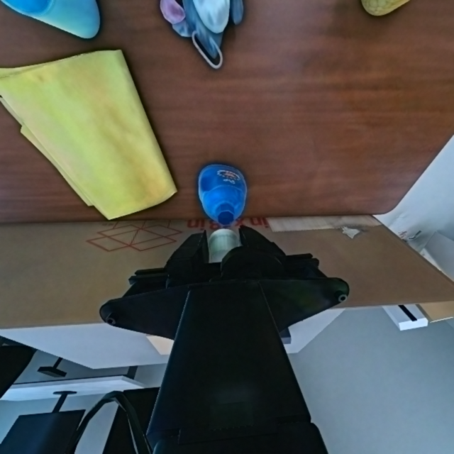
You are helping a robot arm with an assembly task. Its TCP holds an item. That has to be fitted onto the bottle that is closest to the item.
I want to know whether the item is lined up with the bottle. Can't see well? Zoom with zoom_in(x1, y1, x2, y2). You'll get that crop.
zoom_in(170, 190, 270, 290)
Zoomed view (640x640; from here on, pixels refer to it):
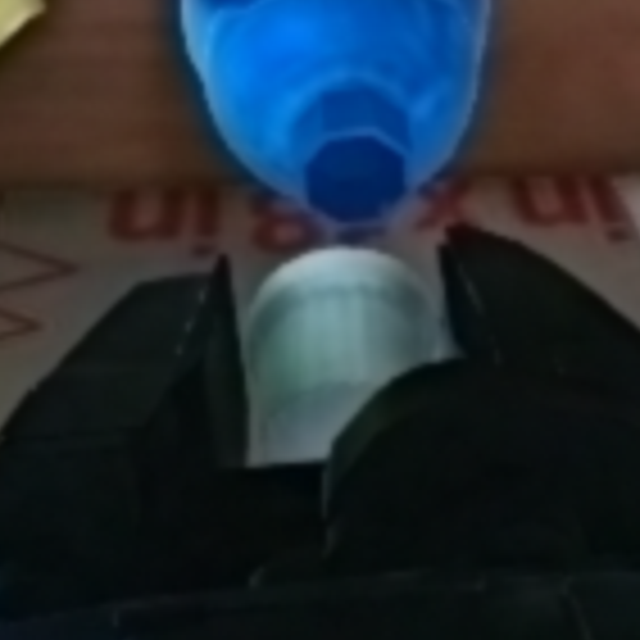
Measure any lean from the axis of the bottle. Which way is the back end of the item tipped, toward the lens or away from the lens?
Toward the lens
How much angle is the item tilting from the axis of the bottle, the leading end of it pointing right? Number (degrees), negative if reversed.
-0.3
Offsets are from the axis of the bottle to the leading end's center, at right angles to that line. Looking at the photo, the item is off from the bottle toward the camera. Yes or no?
No
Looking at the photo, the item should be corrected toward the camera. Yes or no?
Yes
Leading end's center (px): x=342, y=323
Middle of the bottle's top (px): x=355, y=180
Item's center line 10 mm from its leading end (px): x=346, y=371
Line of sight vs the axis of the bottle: 34.3°
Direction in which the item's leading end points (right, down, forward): [-0.06, -0.53, 0.84]
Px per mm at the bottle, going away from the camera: 5.1
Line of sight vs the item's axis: 37.5°
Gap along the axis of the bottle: 31.7 mm
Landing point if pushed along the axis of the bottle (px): x=334, y=190
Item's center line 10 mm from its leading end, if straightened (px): x=346, y=377
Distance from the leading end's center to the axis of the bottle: 4.0 mm
